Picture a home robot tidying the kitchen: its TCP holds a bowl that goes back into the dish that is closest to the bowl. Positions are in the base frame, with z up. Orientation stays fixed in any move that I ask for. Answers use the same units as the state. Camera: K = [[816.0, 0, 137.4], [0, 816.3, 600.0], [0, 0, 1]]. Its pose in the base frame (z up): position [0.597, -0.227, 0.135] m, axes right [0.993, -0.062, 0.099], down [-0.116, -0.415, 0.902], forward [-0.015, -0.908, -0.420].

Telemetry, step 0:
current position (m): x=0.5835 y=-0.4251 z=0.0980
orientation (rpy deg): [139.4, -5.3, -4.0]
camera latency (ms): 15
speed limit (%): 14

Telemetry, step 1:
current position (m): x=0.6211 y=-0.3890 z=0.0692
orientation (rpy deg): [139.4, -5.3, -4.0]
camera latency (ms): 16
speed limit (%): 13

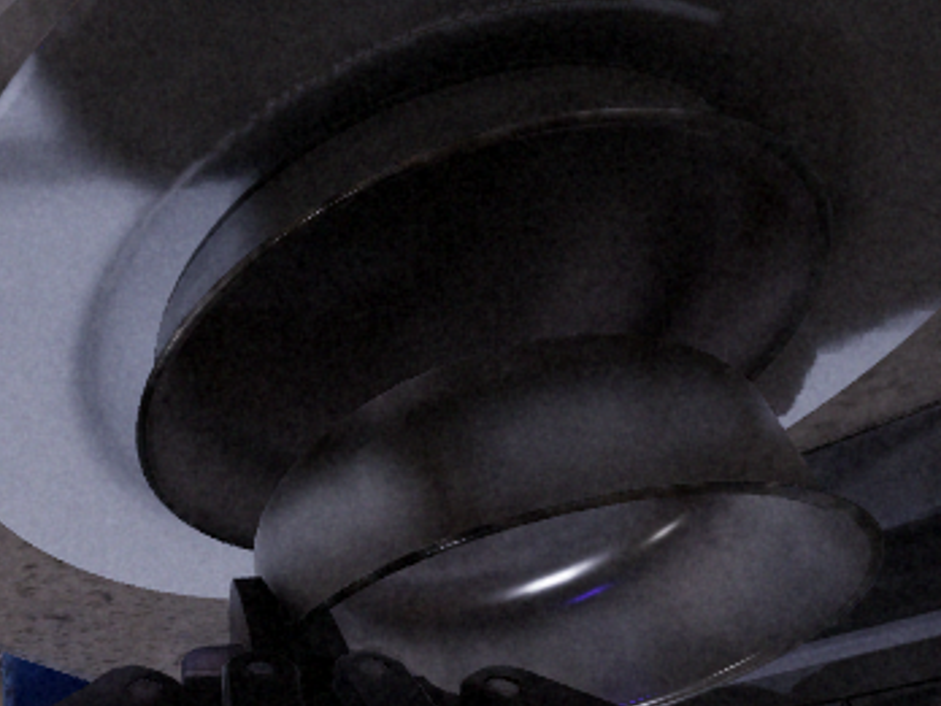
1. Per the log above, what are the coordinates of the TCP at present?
x=0.6211 y=-0.3890 z=0.0692
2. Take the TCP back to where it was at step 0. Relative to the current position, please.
x=-0.0376 y=-0.0361 z=0.0288
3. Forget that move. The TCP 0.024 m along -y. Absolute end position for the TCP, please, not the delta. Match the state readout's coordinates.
x=0.6211 y=-0.4130 z=0.0692
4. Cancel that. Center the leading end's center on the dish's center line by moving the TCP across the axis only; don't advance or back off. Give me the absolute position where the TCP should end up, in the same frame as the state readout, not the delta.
x=0.6134 y=-0.3743 z=0.0692
